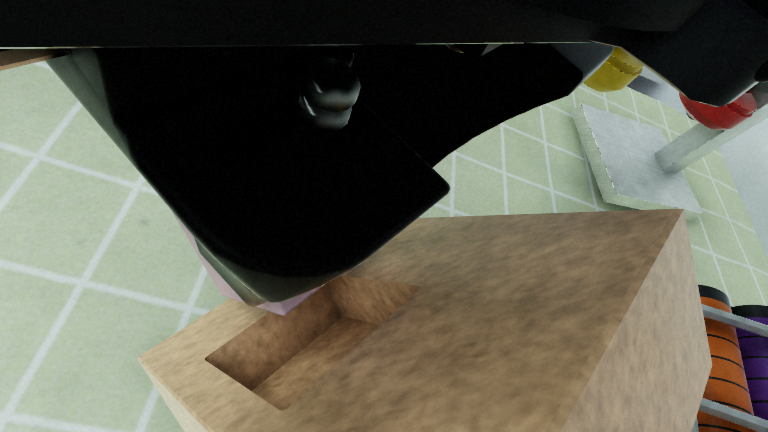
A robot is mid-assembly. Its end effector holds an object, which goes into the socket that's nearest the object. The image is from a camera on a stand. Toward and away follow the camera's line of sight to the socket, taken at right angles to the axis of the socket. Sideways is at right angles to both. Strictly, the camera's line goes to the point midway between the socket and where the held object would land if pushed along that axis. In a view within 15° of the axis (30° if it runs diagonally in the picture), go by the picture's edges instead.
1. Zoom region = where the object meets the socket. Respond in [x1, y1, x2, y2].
[110, 52, 490, 432]
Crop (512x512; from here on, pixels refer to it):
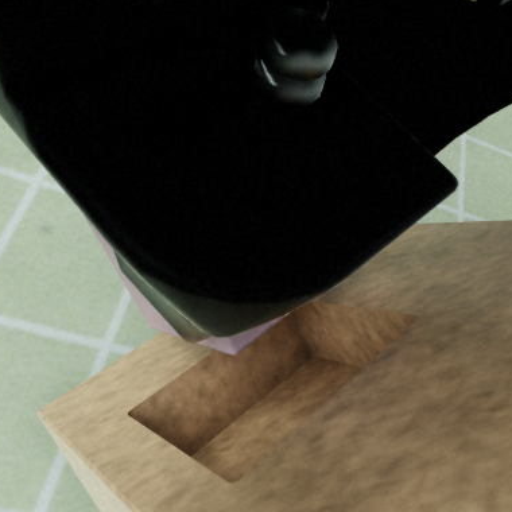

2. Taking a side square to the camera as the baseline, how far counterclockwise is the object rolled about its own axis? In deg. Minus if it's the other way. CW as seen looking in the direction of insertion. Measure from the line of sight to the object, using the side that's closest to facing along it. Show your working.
Across its leading end, its midline runs from (187, 342) to (311, 251)
Square to the camera, that would run from (177, 332) to (327, 256)
So it's rolled about 26° counterclockwise
Answer: 26

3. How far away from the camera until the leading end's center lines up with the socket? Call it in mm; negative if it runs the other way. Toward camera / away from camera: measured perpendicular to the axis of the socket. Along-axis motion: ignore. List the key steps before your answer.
Leading end at (254, 293), socket at (268, 366)
Gap along the axis ≈ 4.9 mm
Pushed straight in, it lands at (264, 313)
Its miss has a component of 48.5 px farther from the camera
Scale that way ≈ 2.01 px/mm
Offset = 48.5 / 2.01 = 24.1 mm
Answer: -24.1

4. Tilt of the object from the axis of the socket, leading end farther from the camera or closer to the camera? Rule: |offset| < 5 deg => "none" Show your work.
If it were straight, the object would be seen about 72° from end-on
It's seen about 69° from end-on
Its tail end leans 72 - 69 = 3° closer to the camera, so its leading end points farther from the camera
Answer: none

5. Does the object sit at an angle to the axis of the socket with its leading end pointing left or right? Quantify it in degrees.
right, 1 deg

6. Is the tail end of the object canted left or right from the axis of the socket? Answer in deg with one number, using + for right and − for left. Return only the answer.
-1

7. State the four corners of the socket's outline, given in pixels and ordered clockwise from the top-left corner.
(125, 413), (288, 298), (421, 316), (233, 485)

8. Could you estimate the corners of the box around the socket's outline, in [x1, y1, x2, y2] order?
[125, 298, 421, 485]

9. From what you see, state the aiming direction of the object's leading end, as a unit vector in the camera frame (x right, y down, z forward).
[0.35, 0.88, 0.33]

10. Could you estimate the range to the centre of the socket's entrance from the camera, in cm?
10.2 cm

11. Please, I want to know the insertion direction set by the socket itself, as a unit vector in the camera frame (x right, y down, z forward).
[0.36, 0.89, 0.28]

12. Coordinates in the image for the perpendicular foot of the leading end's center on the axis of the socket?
(256, 342)
